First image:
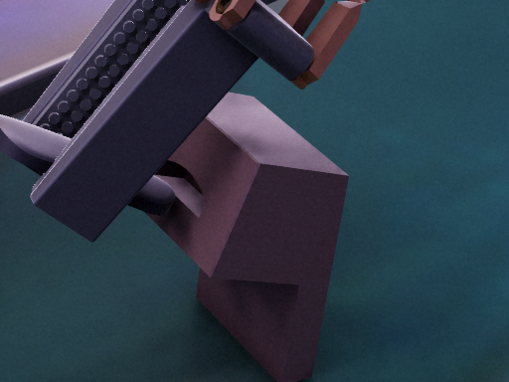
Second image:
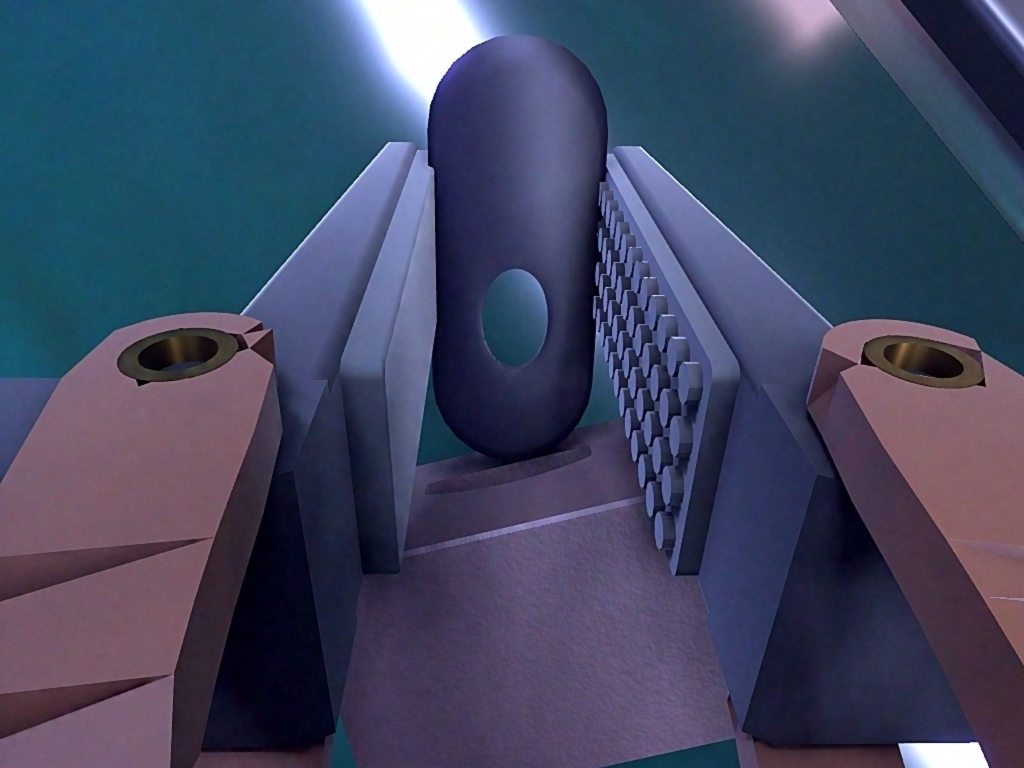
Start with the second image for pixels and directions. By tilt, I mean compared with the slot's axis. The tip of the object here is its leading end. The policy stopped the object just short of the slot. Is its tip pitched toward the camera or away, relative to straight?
Its tip is pitched away from the camera.
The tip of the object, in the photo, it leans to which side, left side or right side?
left
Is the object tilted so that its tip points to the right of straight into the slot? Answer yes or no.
no
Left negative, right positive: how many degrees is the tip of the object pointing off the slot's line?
-13.9°
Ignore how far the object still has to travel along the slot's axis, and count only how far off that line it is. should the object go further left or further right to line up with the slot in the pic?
further left
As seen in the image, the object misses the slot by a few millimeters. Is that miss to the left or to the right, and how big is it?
To the right, 1.1 mm
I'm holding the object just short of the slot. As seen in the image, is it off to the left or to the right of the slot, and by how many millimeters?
To the right, 1.1 mm
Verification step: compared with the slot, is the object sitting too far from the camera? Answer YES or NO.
YES
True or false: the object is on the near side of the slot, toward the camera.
False
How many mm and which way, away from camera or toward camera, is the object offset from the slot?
5.2 mm away from the camera.
